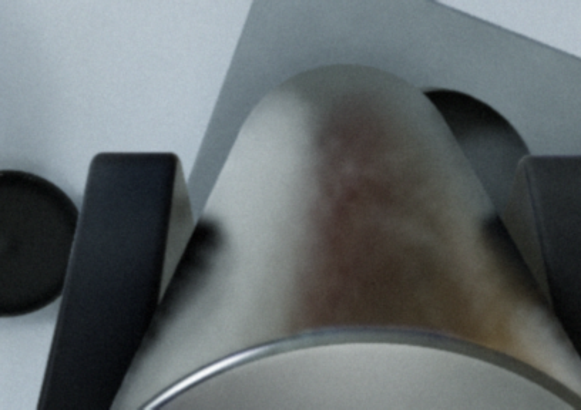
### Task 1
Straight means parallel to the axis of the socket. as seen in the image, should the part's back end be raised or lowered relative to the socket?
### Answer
it should be raised.

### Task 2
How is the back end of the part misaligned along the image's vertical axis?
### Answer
Tilted down

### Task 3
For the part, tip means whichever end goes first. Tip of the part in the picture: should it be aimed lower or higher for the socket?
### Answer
lower

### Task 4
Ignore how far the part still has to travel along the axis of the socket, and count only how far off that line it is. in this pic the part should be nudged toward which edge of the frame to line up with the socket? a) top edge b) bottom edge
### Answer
b

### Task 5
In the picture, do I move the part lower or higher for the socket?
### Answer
Move it lower in the picture.

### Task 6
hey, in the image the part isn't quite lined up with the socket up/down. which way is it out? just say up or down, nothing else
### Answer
up

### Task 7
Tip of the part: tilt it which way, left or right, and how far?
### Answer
15° to the right

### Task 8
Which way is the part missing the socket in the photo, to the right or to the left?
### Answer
It's missing it to the left.
